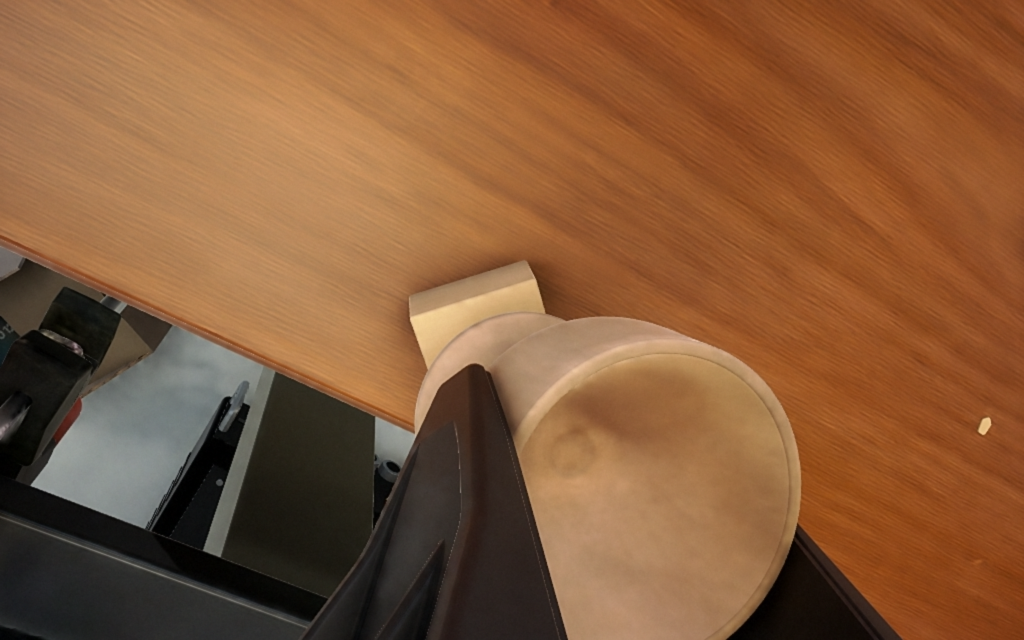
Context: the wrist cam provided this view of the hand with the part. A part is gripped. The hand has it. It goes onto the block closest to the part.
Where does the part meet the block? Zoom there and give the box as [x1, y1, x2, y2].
[210, 40, 810, 640]
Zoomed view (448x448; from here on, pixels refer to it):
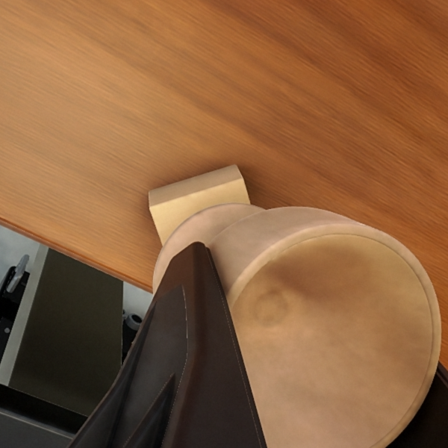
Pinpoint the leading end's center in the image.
(228, 279)
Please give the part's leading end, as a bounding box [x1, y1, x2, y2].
[151, 202, 299, 355]
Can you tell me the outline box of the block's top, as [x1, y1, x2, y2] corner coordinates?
[147, 177, 267, 289]
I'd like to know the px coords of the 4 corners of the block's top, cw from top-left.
(147, 207), (243, 177), (267, 261), (177, 289)
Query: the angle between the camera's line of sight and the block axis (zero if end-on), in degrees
24
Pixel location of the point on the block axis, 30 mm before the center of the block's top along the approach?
(222, 281)
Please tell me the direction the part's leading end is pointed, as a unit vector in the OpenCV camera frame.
[-0.32, -0.12, 0.94]
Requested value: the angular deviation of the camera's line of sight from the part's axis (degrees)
23
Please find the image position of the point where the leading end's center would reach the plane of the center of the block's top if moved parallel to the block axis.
(217, 240)
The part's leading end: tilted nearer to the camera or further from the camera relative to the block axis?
Further
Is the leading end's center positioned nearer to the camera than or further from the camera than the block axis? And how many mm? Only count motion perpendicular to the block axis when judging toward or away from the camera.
2 mm further
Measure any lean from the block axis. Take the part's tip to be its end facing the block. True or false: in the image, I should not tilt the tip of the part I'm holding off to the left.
True
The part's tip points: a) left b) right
a
